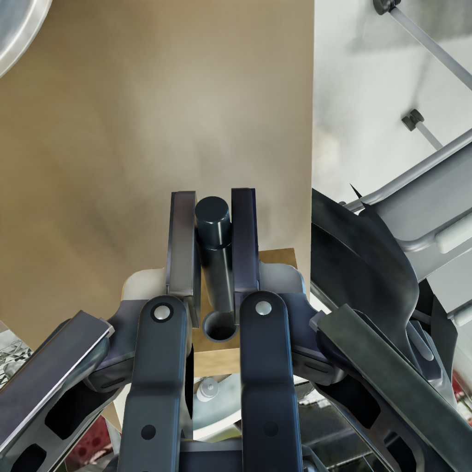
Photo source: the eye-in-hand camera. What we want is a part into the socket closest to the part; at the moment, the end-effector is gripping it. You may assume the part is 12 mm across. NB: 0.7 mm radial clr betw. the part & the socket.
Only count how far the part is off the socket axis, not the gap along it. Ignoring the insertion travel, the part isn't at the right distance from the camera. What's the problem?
It's too close to the camera.

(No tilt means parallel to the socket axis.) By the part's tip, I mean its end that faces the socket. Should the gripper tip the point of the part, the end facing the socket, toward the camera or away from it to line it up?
Toward the camera

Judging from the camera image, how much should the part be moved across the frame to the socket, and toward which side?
3.5 mm toward the left

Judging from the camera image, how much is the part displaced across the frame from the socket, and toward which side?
3.5 mm toward the right
